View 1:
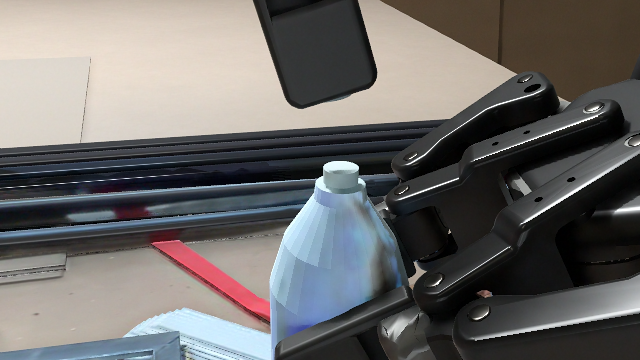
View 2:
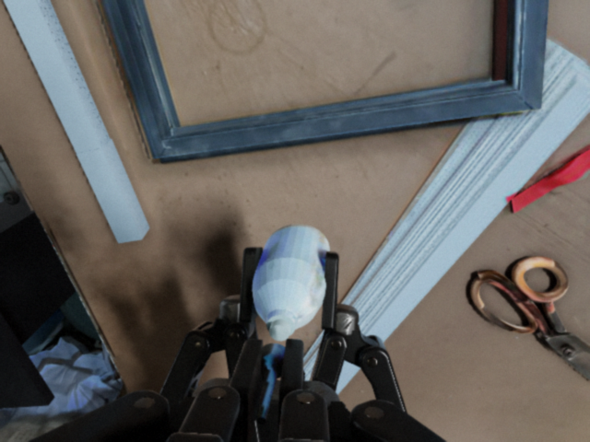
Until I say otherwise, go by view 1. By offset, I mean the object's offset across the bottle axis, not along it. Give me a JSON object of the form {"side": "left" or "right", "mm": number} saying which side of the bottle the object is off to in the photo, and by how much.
{"side": "left", "mm": 4.4}
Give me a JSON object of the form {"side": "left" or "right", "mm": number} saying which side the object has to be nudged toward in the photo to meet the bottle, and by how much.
{"side": "right", "mm": 4.4}
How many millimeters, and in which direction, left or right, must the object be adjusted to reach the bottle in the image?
4.4 mm, right
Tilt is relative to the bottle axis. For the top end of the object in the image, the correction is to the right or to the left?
right
